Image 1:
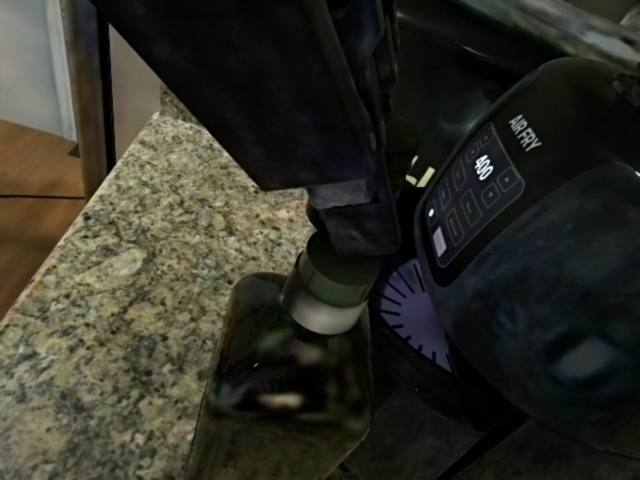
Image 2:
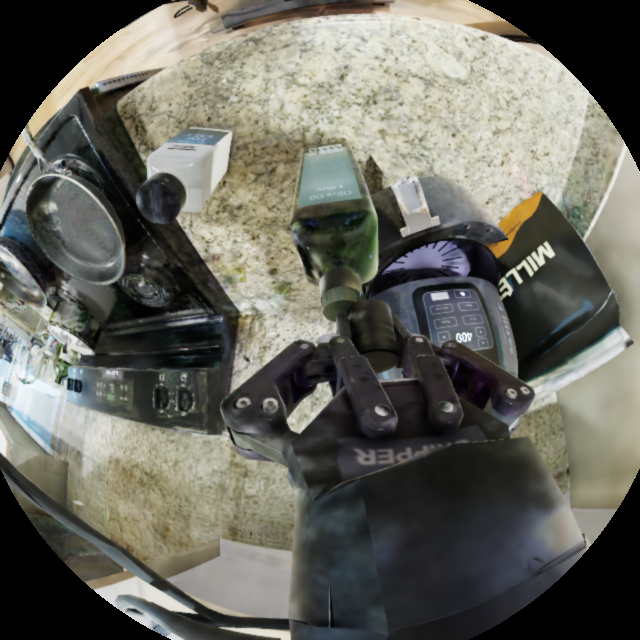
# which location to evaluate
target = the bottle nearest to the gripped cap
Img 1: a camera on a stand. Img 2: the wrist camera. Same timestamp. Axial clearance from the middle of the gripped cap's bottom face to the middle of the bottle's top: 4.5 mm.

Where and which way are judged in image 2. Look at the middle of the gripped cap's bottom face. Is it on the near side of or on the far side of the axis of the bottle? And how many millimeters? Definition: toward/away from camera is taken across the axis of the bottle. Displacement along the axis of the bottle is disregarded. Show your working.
Image 2: leading end at (368, 314), bottle at (342, 312)
Image 1: leading end at (345, 214), bottle at (343, 255)
Let g be the gap along the axis, d the offset away from image 2's camera, and s the offset to the right in image 2
s ≈ 17.2 mm
In image 2 it looks 2.8 mm out along the axis: 0.83 g + 0.56 d - 0.03 s = 2.8
In image 1 it looks -6.1 mm across the axis (right is positive): 0.95 d - 0.33 s = -6.1
Solving: g = 4.3 mm, d = -0.4 mm
Final answer: 0.4 mm to the near side
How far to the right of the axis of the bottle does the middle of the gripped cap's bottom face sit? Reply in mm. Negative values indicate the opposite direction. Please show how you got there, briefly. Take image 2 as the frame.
Leading end at (368, 314), bottle at (342, 312)
Gap along the axis ≈ 4.5 mm
Pushed straight on, it lands at (367, 308)
Its miss has a component of 24.9 px right
Scale that way ≈ 1.44 px/mm
Offset = 24.9 / 1.44 = 17.3 mm
Final answer: 17.3
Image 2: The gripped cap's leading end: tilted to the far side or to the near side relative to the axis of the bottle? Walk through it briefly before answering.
If it were straight, the gripped cap would be seen about 57° from end-on
It's seen about 52° from end-on
Its tail end leans 57 - 52 = 5° to the near side, so its leading end points to the far side
Final answer: far side
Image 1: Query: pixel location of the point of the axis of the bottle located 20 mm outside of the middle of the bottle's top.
(364, 214)
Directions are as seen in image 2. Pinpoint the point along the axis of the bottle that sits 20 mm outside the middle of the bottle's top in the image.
(344, 337)
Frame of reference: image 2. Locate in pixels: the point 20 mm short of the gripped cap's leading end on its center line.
(371, 339)
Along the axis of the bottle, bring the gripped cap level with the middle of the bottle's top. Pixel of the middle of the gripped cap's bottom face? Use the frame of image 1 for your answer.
(342, 222)
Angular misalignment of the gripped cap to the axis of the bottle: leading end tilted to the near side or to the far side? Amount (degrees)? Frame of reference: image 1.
2° to the far side
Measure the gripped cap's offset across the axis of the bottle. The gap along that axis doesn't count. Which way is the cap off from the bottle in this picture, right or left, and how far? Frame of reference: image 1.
Left, 5.7 mm
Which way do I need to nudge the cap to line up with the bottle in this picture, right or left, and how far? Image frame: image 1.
Right, 5.7 mm
